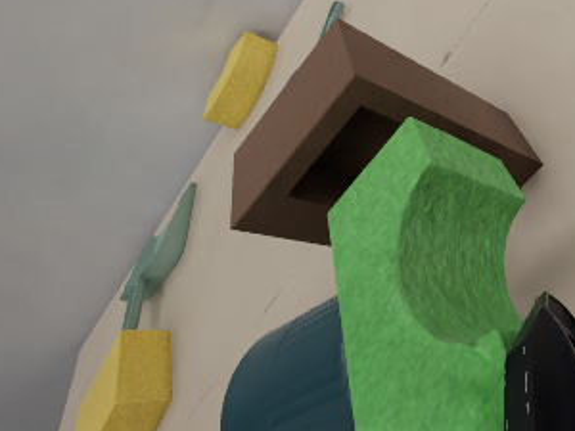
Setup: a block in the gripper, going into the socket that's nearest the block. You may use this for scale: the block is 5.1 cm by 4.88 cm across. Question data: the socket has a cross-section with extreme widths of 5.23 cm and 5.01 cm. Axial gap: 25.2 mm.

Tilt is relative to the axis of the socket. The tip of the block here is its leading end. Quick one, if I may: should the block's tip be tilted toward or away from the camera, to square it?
Toward
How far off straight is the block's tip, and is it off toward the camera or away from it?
2°, away from the camera
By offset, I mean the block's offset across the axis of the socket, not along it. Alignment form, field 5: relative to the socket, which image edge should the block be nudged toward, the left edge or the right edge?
Left edge
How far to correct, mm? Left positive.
16 mm
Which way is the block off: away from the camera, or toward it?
toward
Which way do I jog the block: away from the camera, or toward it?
away
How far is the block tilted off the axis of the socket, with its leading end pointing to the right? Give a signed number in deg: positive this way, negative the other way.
+1
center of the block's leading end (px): (418, 183)
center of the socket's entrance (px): (373, 168)
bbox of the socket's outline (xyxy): [286, 105, 450, 219]
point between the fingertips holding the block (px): (486, 359)
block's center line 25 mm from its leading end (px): (437, 235)
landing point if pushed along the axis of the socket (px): (402, 140)
